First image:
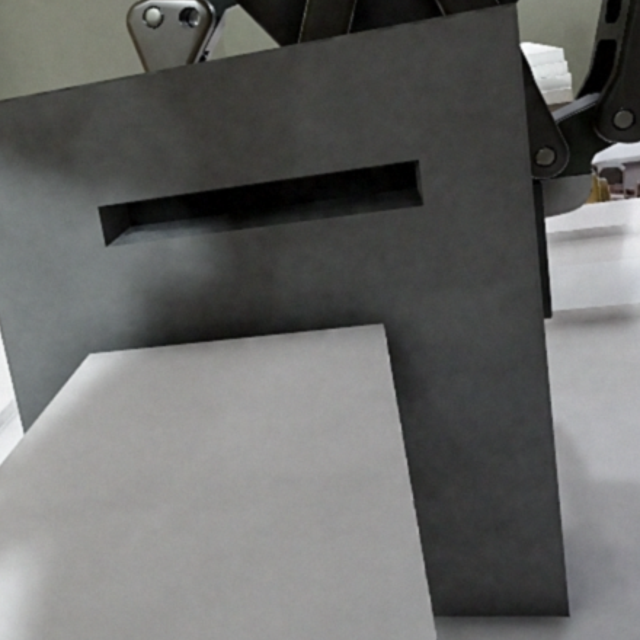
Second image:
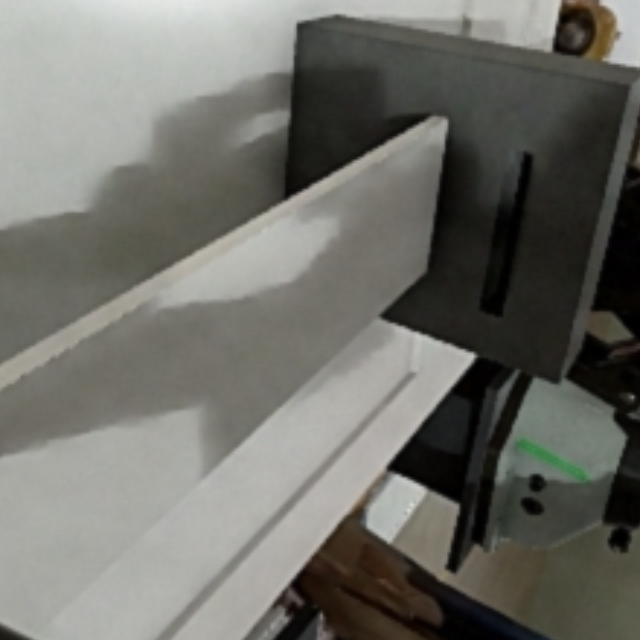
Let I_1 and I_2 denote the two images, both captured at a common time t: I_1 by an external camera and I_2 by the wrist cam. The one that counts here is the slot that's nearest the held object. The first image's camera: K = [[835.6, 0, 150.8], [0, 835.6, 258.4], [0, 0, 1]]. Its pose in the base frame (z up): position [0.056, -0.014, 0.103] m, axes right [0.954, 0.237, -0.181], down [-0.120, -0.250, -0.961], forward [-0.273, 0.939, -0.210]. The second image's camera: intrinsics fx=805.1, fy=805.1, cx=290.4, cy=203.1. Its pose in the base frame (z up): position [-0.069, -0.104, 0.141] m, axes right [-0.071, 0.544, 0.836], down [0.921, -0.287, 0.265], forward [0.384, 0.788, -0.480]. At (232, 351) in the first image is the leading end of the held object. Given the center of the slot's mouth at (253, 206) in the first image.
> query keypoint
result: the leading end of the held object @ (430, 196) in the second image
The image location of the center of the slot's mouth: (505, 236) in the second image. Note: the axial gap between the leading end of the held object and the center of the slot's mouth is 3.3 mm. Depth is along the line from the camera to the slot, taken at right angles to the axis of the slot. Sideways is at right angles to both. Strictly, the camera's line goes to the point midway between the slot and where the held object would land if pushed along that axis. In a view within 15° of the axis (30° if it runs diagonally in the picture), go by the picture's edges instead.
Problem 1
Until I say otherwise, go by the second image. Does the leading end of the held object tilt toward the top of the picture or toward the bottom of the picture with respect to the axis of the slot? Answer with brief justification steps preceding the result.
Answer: Leading end at (430, 196)
50 mm back along its center line: (357, 252)
If it were straight, that would be at (356, 246)
The difference has a component of 5.0 px toward the bottom of the picture
At about 3.33 px/mm, that's 5.0 / 3.33 = 1.5 mm
Its back end leans asin(1.5 / 50) = 2° that way, so its leading end points toward the top of the picture
So: Up

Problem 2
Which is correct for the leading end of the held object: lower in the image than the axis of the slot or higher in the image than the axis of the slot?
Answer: Higher

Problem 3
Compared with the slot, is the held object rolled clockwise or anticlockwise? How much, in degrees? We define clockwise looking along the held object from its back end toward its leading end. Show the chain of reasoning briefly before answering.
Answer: Across its leading end, its midline runs from (423, 194) to (437, 198)
Matched to the slot, that would run from (423, 194) to (437, 198)
So it's rolled about 0°
So: 0 degrees

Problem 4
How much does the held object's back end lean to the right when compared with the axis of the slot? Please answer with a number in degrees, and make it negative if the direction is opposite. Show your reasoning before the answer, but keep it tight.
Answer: Leading end at (430, 196)
50 mm back along its center line: (357, 252)
If it were straight, that would be at (356, 246)
The difference has a component of 0.7 px to the right
At about 3.28 px/mm, that's 0.7 / 3.28 = 0.2 mm
Its back end leans asin(0.2 / 50) = 0° that way
So: 0
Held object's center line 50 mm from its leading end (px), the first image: (184, 489)
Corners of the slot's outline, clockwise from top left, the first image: (97, 206), (418, 159), (424, 205), (105, 247)
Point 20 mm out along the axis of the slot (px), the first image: (237, 230)
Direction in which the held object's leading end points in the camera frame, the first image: [0.21, -0.24, 0.95]
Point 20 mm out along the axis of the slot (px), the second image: (482, 257)
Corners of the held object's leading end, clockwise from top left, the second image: (434, 115), (448, 118), (426, 271), (413, 266)
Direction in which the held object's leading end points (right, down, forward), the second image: [0.54, -0.32, 0.78]
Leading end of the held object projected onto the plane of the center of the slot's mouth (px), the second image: (434, 193)
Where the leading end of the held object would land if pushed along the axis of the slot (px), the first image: (234, 345)

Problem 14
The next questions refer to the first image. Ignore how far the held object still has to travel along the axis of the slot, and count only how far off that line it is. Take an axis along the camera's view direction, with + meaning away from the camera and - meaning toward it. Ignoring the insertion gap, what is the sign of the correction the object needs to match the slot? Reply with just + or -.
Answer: -

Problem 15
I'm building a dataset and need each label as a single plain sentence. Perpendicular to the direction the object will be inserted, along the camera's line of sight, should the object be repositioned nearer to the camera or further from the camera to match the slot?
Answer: It should be repositioned nearer to the camera.
